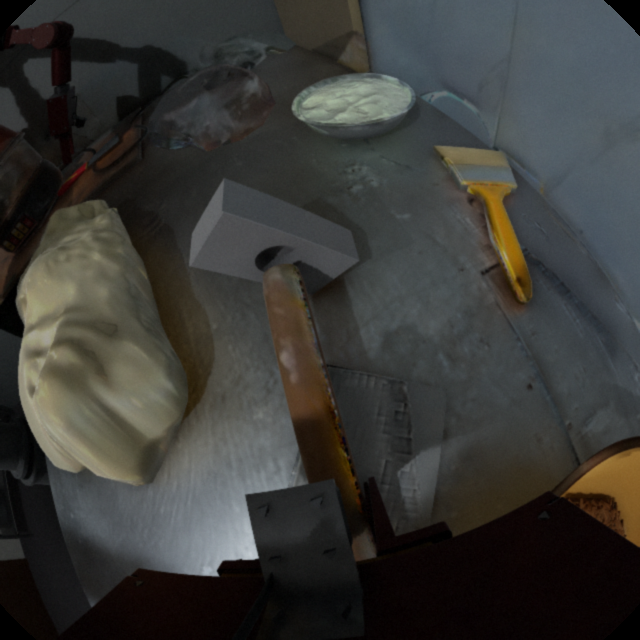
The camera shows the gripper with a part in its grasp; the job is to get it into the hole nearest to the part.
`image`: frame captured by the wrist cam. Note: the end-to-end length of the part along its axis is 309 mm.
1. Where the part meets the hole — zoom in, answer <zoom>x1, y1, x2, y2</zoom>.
<zoom>130, 220, 350, 440</zoom>
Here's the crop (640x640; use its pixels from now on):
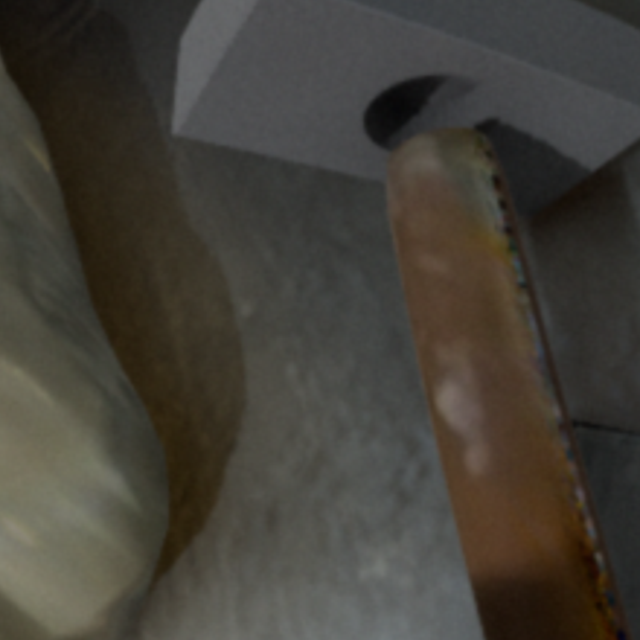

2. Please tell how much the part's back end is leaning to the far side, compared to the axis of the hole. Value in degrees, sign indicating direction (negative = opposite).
2

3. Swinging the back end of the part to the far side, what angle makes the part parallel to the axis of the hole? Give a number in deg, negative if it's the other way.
-2

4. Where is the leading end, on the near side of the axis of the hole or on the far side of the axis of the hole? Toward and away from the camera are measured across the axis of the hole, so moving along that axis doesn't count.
Far side

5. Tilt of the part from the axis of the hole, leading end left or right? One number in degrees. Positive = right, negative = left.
-6

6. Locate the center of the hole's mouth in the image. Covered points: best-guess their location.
(433, 118)

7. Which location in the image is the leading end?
(437, 151)

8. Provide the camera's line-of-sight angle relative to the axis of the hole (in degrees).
55

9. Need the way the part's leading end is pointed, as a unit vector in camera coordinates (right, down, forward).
[-0.26, -0.90, 0.34]

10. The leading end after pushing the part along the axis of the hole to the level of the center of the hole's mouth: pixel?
(434, 127)

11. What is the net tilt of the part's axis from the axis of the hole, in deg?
6
